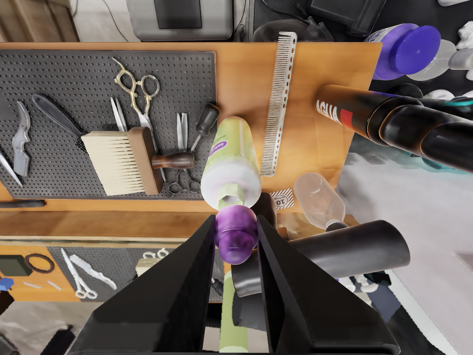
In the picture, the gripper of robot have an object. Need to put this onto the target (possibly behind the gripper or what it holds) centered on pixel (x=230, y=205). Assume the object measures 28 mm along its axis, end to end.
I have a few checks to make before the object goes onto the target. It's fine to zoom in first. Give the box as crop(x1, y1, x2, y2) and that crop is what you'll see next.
crop(180, 160, 280, 260)
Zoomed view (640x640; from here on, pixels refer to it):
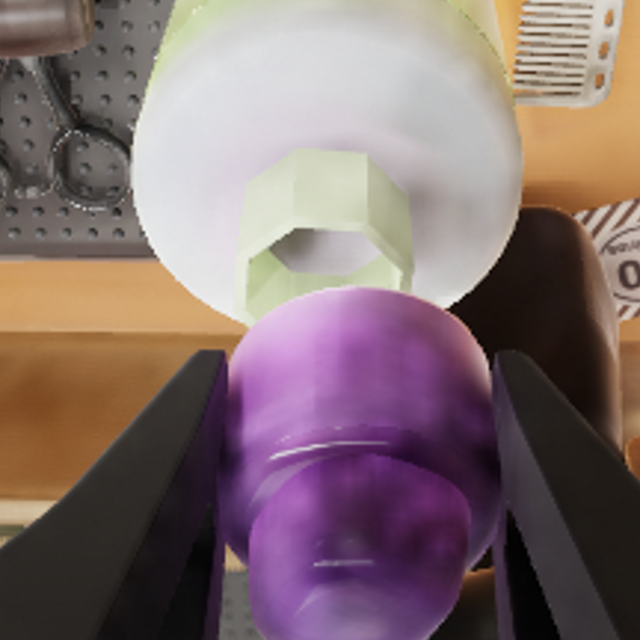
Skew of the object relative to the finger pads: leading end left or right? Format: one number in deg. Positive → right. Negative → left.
-1
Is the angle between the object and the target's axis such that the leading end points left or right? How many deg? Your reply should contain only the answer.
Left, 1 degree
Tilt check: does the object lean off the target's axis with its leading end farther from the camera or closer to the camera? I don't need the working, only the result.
Closer
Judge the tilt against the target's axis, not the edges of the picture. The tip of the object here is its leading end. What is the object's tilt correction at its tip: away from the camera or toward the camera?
The tip needs 3° away from the camera.
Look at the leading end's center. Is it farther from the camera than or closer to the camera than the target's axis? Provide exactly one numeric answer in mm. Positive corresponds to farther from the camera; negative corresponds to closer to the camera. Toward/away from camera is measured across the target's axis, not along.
-1.9
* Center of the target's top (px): (322, 291)
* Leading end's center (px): (358, 379)
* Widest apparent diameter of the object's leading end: 262 px
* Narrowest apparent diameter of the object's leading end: 186 px
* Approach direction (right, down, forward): [0.00, -0.50, 0.86]
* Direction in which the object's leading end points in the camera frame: [-0.01, -0.55, 0.83]
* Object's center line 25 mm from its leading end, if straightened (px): (356, 579)
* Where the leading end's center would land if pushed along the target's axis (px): (359, 279)
